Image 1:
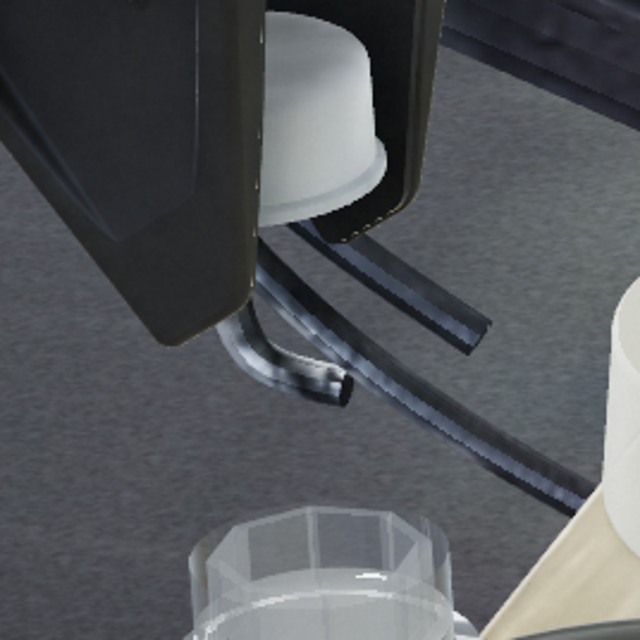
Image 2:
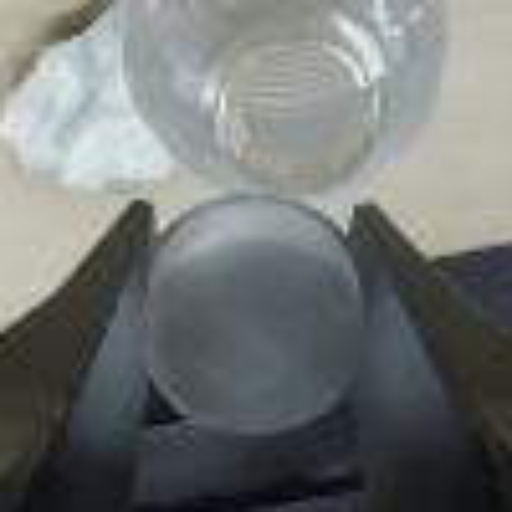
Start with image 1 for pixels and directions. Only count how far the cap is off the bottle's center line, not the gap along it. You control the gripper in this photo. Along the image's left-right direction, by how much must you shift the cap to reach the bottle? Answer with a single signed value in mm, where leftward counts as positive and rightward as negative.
-5.3 mm

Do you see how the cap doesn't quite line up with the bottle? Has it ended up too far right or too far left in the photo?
It's ended up too far left.

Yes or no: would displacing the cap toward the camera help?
Yes

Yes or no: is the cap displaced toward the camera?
No
